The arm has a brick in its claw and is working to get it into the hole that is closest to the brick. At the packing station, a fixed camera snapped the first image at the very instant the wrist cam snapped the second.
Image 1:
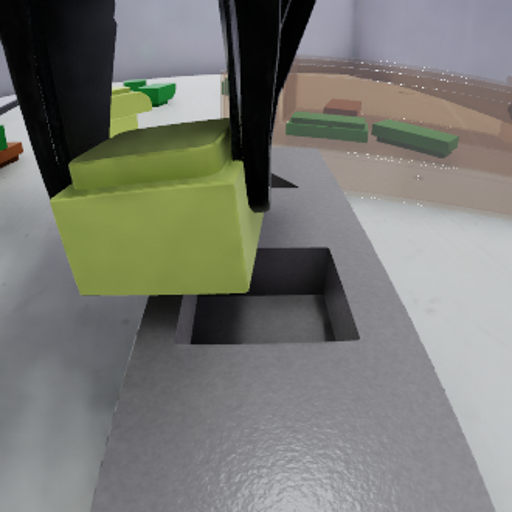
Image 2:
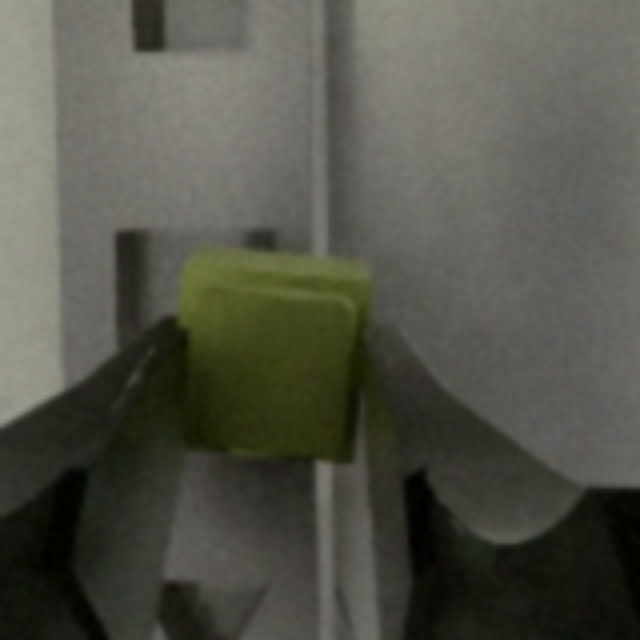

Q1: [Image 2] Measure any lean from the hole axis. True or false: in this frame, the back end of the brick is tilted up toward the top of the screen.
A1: False
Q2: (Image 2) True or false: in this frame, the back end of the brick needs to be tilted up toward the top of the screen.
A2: True
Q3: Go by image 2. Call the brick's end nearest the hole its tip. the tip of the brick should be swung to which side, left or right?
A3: right
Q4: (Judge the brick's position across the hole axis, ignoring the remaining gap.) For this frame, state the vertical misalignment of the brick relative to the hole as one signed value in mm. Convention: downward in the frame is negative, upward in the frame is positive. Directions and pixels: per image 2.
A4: -3.0 mm
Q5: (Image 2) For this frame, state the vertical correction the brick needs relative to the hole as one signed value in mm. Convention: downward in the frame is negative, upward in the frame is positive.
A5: +3.0 mm
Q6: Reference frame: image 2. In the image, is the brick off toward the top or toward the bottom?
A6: Bottom
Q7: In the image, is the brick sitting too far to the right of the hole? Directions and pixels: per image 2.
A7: Yes
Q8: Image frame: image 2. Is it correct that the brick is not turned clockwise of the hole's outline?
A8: No
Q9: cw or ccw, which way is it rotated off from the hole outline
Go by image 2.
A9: cw
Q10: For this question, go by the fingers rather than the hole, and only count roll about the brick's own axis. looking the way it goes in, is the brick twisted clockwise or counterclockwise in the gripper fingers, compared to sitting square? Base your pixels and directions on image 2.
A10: clockwise
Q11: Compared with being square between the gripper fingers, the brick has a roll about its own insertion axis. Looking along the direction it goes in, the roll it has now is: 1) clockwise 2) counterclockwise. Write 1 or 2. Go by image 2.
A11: 1
